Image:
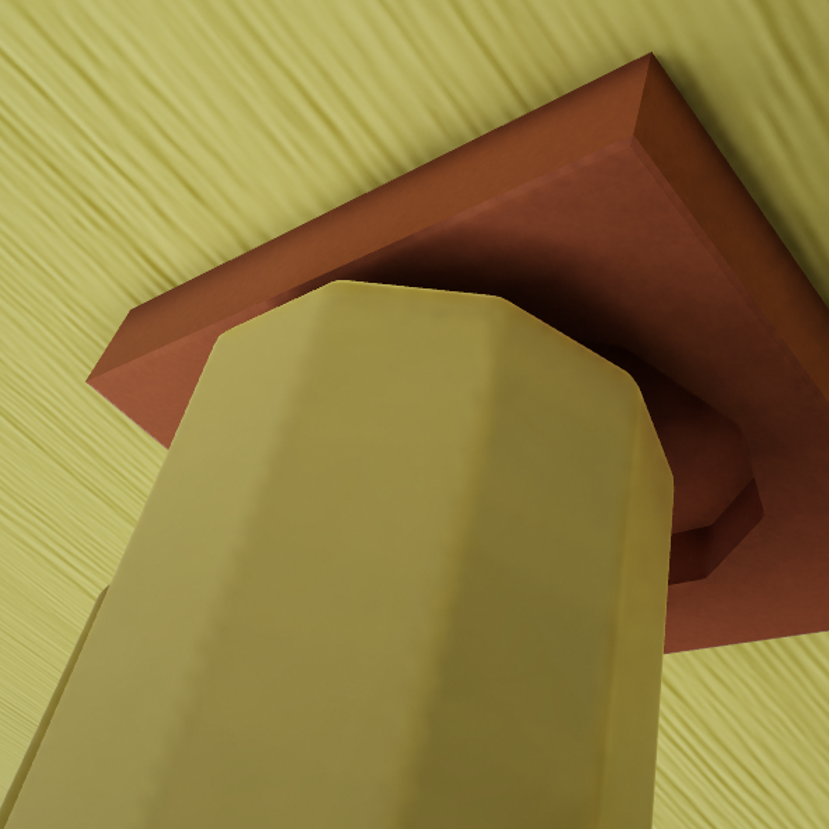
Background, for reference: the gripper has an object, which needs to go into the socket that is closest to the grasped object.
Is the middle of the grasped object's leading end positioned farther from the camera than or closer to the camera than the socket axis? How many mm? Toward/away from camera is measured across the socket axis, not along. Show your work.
Leading end at [435, 434], socket at [543, 477]
Gap along the axis ≈ 12.3 mm
Pushed straight in, it lands at [452, 381]
Its miss has a component of 66.8 px closer to the camera
Scale that way ≈ 3.3 px/mm
Offset = 66.8 / 3.3 = 20.2 mm
=> 20.2 mm closer
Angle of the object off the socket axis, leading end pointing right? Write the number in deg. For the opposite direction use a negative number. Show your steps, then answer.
Leading end at [435, 434]
50 mm back along its center line: [366, 718]
If it were straight, that would be at [345, 709]
The difference has a component of 22.1 px right
At about 7.07 px/mm, that's 22.1 / 7.07 = 3.1 mm
Its tail end leans asin(3.1 / 50) = 4° that way, so its leading end points left
=> -4
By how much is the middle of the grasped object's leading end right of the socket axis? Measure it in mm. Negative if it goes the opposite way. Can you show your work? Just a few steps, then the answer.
Leading end at [435, 434], socket at [543, 477]
Gap along the axis ≈ 12.3 mm
Pushed straight in, it lands at [452, 381]
Its miss has a component of 112.6 px left
Scale that way ≈ 5.42 px/mm
Offset = 112.6 / 5.42 = 20.8 mm
=> -20.8
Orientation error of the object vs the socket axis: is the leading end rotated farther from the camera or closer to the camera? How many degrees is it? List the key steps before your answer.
If it were straight, the object would be seen about 54° from end-on
It's seen about 55° from end-on
Its tail end leans 55 - 54 = 1° farther from the camera, so its leading end points closer to the camera
=> 1 deg closer
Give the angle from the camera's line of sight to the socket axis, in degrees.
54
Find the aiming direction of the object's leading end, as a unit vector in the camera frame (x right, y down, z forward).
[0.18, -0.72, 0.67]
